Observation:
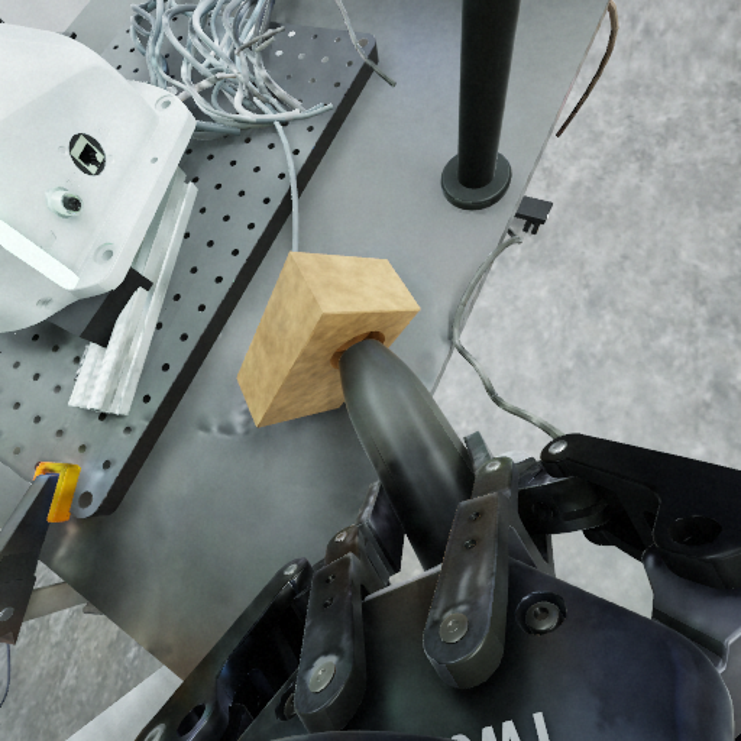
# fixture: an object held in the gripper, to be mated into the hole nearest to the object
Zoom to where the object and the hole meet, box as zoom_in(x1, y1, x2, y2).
zoom_in(220, 310, 520, 610)
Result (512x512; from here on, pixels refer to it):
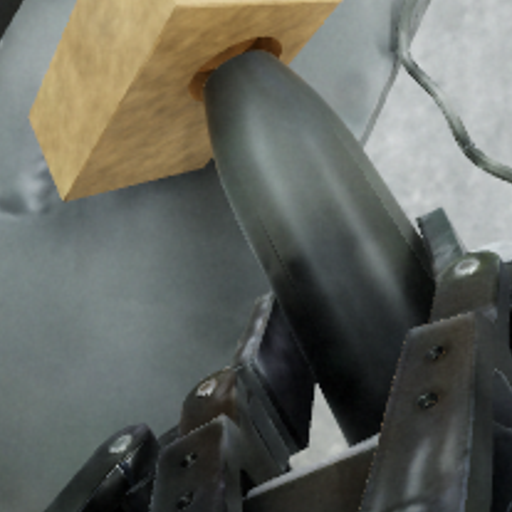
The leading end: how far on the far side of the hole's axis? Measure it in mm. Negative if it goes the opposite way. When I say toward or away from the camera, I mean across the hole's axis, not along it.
-0.6
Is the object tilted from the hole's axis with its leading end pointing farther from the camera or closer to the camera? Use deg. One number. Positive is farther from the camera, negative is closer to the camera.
8
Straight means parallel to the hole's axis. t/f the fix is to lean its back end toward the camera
false
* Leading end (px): [238, 76]
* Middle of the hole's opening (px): [236, 70]
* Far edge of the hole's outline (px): [246, 88]
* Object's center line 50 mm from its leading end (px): [318, 216]
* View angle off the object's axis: 58 degrees
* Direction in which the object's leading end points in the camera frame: [-0.43, -0.76, 0.49]
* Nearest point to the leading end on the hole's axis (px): [239, 77]
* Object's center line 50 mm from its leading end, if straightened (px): [321, 222]
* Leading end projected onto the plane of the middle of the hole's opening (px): [235, 70]
